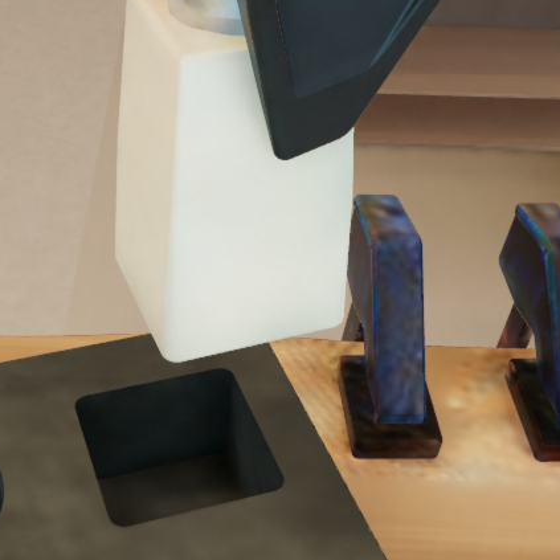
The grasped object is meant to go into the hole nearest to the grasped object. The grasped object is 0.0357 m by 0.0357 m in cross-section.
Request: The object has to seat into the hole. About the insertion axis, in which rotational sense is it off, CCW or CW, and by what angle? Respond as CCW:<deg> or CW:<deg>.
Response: CCW:2
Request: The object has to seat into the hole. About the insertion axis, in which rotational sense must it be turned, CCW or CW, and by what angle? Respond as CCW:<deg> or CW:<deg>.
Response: CW:2
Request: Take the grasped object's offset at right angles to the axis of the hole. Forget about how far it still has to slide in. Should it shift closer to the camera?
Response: Yes
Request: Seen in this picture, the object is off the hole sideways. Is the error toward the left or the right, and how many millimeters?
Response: Toward the right, 8.8 mm
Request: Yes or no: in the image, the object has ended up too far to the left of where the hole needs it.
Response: No
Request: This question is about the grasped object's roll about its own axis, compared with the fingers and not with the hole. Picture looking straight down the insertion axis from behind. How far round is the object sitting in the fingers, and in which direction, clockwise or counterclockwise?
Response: 2° counterclockwise
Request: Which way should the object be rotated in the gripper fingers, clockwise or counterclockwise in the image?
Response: Clockwise
